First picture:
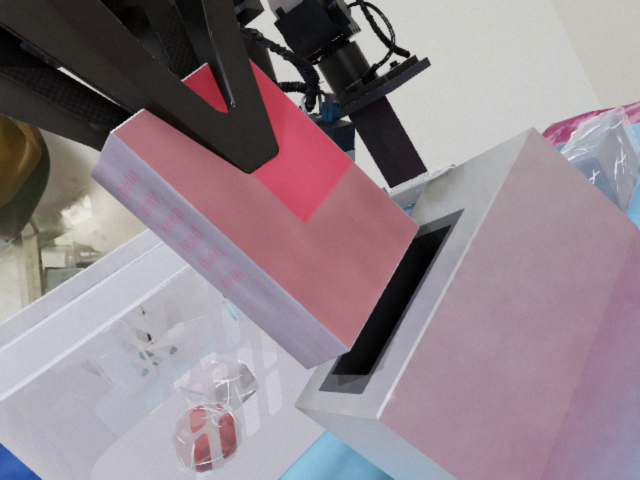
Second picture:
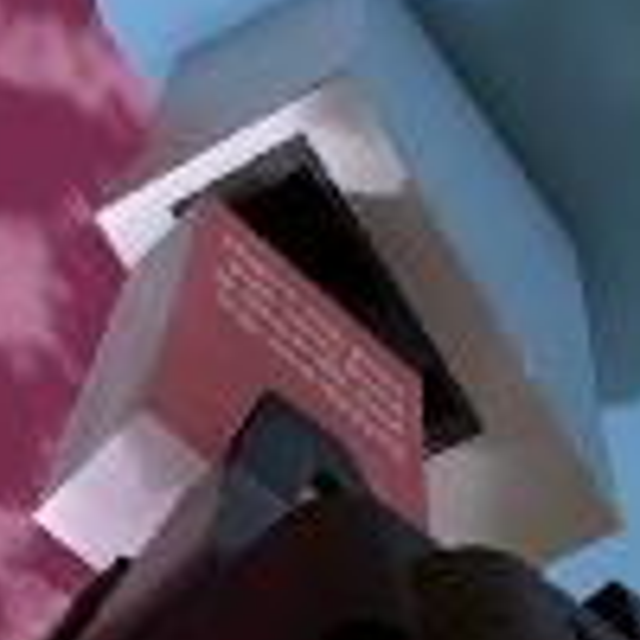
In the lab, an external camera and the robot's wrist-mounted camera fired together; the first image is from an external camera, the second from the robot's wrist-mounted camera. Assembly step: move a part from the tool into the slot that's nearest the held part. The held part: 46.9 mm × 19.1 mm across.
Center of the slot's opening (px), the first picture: (391, 299)
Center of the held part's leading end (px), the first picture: (366, 295)
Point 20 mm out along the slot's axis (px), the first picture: (337, 255)
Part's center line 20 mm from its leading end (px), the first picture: (312, 243)
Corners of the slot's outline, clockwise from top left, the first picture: (410, 239), (452, 224), (368, 375), (331, 374)
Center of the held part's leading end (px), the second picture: (275, 324)
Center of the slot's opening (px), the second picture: (328, 319)
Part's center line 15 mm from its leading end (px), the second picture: (269, 367)
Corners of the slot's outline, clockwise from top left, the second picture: (195, 227), (307, 164), (458, 410), (348, 467)
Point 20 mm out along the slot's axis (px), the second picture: (317, 367)
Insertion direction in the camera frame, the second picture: [0.09, -0.24, 0.97]
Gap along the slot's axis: 9.0 mm
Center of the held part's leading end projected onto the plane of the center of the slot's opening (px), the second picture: (282, 304)
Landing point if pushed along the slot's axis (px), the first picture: (391, 315)

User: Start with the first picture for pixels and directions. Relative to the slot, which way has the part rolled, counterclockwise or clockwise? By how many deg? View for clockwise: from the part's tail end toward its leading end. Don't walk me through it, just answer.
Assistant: 15.4° counterclockwise

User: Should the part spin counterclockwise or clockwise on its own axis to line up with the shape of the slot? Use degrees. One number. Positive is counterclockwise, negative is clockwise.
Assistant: -15.4

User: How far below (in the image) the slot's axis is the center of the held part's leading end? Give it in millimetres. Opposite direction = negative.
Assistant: 3.4

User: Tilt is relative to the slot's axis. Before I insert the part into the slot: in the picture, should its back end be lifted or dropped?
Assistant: Dropped

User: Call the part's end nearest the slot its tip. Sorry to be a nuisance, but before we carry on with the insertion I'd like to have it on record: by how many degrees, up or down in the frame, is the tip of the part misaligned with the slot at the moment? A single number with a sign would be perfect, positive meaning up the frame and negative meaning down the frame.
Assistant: -4.4°

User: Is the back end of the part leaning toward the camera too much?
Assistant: No

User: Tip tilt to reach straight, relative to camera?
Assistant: 2.8° away from the camera.

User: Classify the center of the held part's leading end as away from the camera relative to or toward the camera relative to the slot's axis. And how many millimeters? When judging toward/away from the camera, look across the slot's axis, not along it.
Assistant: 7.4 mm toward

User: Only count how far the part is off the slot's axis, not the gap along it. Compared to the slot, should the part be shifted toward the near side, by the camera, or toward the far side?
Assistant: Toward the far side, 7.4 mm.
